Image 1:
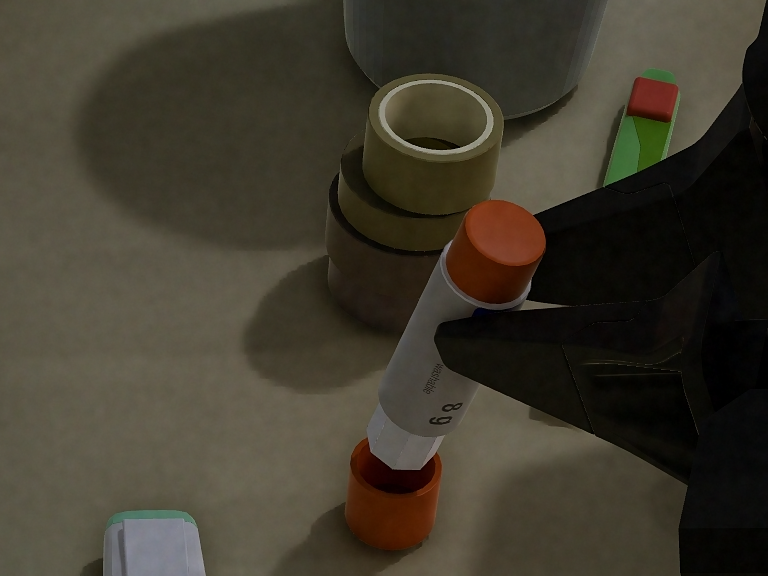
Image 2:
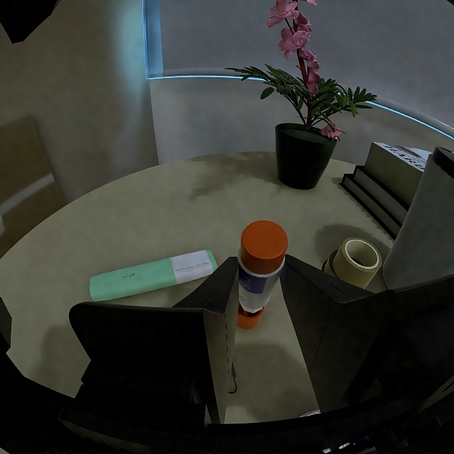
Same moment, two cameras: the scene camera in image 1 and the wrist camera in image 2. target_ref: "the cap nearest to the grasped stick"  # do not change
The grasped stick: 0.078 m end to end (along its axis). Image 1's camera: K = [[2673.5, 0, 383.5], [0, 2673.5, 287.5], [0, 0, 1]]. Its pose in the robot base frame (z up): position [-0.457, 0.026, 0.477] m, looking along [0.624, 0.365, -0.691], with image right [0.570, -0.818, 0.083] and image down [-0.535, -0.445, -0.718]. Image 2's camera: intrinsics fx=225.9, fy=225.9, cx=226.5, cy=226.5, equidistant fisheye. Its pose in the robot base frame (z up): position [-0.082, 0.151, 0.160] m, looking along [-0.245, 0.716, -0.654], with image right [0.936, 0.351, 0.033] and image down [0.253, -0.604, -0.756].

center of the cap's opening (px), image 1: (396, 464)
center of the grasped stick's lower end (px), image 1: (400, 441)
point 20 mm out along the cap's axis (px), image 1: (403, 405)
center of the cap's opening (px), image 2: (249, 305)
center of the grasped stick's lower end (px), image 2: (252, 301)
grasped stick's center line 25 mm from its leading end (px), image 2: (255, 288)
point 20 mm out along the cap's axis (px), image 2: (252, 290)
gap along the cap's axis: 6 mm
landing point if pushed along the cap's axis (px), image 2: (251, 305)
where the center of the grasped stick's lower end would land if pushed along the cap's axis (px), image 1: (398, 460)

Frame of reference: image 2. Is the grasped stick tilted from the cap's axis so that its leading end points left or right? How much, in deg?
right, 1 degree

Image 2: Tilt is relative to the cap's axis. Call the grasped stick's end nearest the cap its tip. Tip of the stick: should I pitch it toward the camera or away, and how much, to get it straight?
Toward, 13°

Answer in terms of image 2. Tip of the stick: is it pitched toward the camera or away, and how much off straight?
Away, 13°

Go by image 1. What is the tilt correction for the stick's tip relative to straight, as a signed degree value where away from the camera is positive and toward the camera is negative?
-6°
